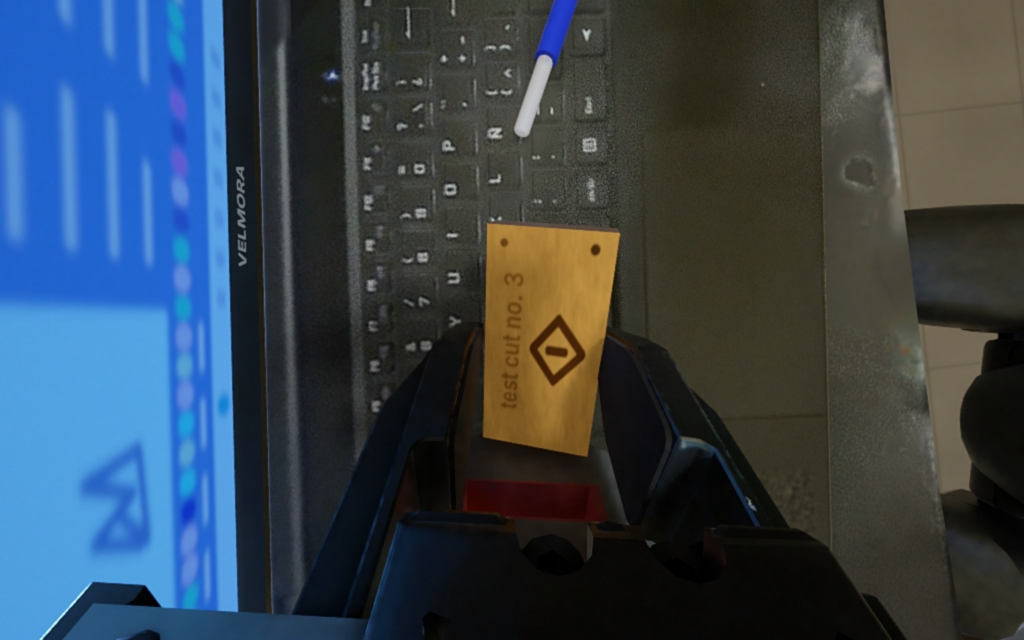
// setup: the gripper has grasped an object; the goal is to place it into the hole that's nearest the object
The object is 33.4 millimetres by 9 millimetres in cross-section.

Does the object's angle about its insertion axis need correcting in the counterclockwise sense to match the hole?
Yes.
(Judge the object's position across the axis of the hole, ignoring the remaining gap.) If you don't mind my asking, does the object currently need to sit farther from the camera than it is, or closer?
closer
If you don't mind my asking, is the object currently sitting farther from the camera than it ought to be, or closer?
farther
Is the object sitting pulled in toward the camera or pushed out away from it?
Pushed out away from the camera, 22.0 mm.
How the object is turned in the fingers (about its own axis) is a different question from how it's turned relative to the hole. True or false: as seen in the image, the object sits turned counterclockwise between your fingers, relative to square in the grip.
False
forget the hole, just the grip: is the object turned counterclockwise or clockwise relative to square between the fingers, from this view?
clockwise
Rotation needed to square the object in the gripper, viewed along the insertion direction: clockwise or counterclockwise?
Counterclockwise
